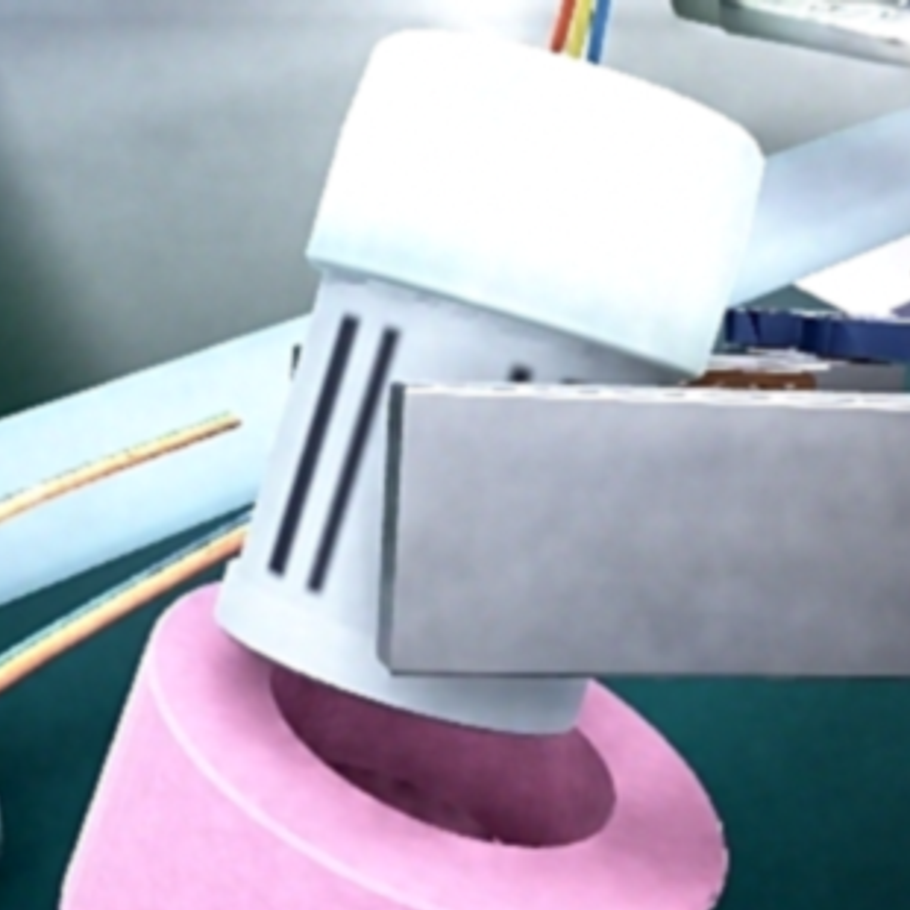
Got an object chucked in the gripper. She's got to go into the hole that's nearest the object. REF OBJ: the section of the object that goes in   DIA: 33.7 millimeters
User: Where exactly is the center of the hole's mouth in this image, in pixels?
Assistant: [444, 728]

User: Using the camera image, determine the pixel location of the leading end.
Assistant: [392, 669]

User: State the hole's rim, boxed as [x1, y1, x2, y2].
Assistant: [270, 629, 615, 848]

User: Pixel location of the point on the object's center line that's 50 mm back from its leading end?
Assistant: [562, 125]

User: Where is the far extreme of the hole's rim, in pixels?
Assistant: [471, 657]

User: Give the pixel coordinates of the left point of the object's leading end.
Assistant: [215, 612]

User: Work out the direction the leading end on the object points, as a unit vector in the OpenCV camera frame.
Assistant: [-0.29, 0.95, 0.11]

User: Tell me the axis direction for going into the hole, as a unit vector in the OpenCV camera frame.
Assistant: [-0.35, 0.86, 0.36]

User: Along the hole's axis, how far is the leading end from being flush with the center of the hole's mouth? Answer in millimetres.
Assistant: 5.5 mm

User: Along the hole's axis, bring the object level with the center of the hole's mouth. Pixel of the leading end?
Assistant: [371, 719]

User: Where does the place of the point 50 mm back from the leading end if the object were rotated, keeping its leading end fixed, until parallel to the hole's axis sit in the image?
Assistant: [616, 139]

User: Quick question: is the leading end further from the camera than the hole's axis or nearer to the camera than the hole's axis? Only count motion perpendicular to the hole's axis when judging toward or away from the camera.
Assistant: nearer

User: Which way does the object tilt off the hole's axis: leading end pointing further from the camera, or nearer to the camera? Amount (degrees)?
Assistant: nearer, 14°

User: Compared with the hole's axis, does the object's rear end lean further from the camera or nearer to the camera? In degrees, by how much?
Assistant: further, 14°
